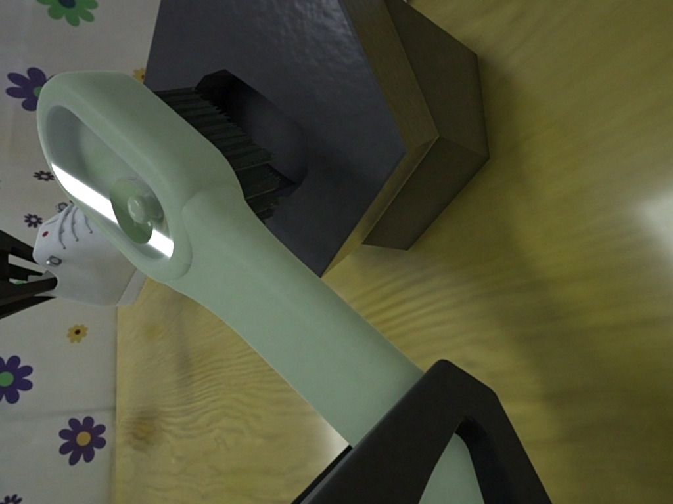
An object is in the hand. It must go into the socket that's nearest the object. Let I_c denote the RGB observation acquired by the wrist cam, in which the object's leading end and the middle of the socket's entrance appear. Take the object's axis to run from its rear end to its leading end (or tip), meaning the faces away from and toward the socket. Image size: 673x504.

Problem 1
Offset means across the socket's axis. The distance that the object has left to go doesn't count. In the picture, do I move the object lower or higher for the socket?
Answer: Move it higher in the picture.
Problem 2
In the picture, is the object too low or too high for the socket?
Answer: It's too low in the picture.
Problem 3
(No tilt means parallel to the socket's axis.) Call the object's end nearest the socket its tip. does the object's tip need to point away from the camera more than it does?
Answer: yes
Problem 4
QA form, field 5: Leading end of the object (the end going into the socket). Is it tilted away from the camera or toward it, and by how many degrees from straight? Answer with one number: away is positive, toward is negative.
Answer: -5.6°
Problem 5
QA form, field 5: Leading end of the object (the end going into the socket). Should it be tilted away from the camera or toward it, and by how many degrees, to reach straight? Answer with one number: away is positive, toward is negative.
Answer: 5.6°
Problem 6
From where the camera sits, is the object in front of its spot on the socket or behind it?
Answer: in front
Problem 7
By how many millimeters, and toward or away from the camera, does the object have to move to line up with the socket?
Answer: 6.3 mm away from the camera.
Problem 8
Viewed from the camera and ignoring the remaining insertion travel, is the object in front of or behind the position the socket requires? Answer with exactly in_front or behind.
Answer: in_front
